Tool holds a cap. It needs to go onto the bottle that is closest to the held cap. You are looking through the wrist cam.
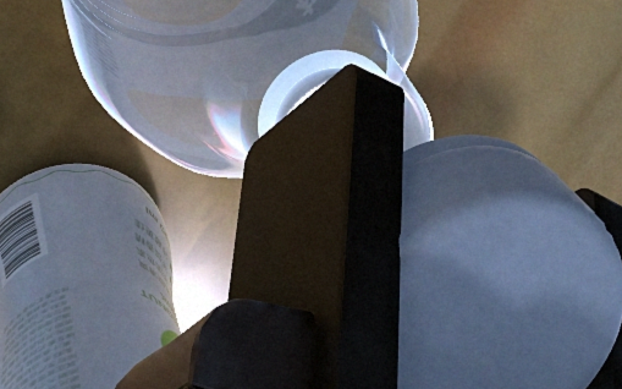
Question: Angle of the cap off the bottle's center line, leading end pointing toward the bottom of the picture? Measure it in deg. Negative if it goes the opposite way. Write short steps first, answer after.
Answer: Leading end at (447, 257)
10 mm back along its center line: (483, 303)
If it were straight, that would be at (482, 304)
The difference has a component of 1.5 px toward the top of the picture
At about 8.33 px/mm, that's 1.5 / 8.33 = 0.2 mm
Its rear end leans asin(0.2 / 10) = 1° that way, so its leading end points toward the bottom of the picture
Answer: +1
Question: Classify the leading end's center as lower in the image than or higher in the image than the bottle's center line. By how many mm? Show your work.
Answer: Leading end at (447, 257), bottle at (352, 150)
Gap along the axis ≈ 35.2 mm
Pushed straight on, it lands at (354, 134)
Its miss has a component of 15.7 px toward the top of the picture
Scale that way ≈ 6.53 px/mm
Offset = 15.7 / 6.53 = 2.4 mm
Answer: higher, 2.4 mm
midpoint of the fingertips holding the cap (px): (445, 178)
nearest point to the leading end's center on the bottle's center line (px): (443, 277)
